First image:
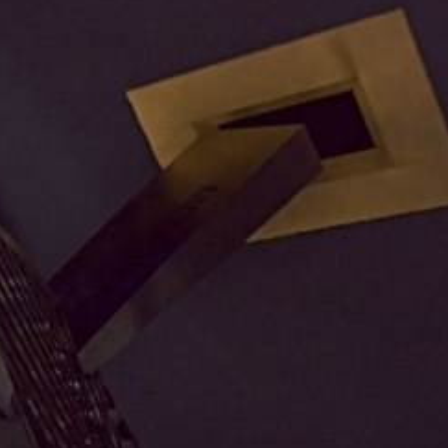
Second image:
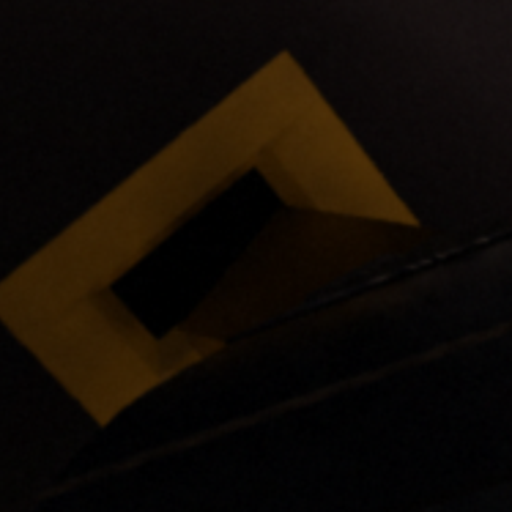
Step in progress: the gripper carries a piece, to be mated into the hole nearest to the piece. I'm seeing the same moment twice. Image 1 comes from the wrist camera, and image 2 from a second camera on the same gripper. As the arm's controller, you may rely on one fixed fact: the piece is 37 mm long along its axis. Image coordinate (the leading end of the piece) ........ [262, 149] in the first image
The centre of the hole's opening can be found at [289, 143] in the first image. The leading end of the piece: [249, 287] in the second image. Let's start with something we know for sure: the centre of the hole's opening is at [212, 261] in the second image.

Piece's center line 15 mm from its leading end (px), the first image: [150, 251]
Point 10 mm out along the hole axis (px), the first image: [252, 200]
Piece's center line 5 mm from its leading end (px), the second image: [291, 295]
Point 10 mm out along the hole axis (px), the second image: [259, 319]
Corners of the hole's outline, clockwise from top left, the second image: [94, 294], [264, 154], [325, 230], [160, 368]
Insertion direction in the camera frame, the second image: [-0.44, -0.28, 0.85]
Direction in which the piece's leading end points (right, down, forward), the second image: [-0.66, -0.01, 0.75]
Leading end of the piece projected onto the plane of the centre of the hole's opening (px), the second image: [233, 268]
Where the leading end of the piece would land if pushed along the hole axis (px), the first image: [274, 131]

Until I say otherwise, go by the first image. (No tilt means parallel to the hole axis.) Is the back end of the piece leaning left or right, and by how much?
Left, 10.9°

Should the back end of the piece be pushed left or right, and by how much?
Right, 10.9°

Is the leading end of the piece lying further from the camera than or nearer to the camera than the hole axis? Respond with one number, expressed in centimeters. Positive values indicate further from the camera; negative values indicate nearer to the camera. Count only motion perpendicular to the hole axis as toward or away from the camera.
0.0

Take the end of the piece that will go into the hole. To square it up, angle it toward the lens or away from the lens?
Away from the lens

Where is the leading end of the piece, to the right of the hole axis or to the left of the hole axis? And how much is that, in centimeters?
0.2 cm left
